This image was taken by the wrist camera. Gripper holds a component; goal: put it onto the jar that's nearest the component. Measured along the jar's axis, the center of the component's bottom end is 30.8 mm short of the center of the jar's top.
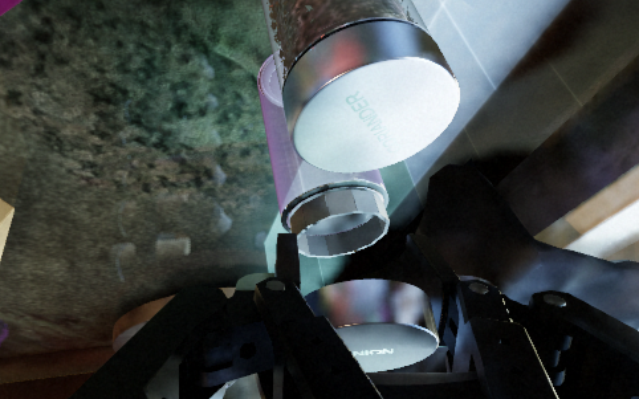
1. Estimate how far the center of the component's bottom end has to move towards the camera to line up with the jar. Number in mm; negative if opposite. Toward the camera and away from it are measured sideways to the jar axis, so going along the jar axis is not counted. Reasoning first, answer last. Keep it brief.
Leading end at [361, 310], jar at [341, 236]
Gap along the axis ≈ 30.8 mm
Pushed straight on, it lands at [338, 224]
Its miss has a component of 12.0 px towards the camera
Scale that way ≈ 1.16 px/mm
Offset = 12.0 / 1.16 = 10.3 mm
Answer: -10.3

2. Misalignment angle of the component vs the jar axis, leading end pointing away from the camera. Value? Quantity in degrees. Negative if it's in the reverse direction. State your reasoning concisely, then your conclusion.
If it were straight, the component would be seen about 75° from end-on
It's seen about 68° from end-on
Its tail end leans 75 - 68 = 7° towards the camera, so its leading end points away from the camera
Answer: 7

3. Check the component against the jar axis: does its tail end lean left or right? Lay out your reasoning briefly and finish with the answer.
Leading end at [361, 310]
10 mm back along its center line: [365, 342]
If it were straight, that would be at [369, 343]
The difference has a component of 4.2 px left
At about 3.29 px/mm, that's 4.2 / 3.29 = 1.3 mm
Its tail end leans asin(1.3 / 10) = 7° that way, so its leading end points right
Answer: Left
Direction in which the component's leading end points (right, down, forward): [-0.03, -0.74, 0.68]
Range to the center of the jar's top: 17.0 cm
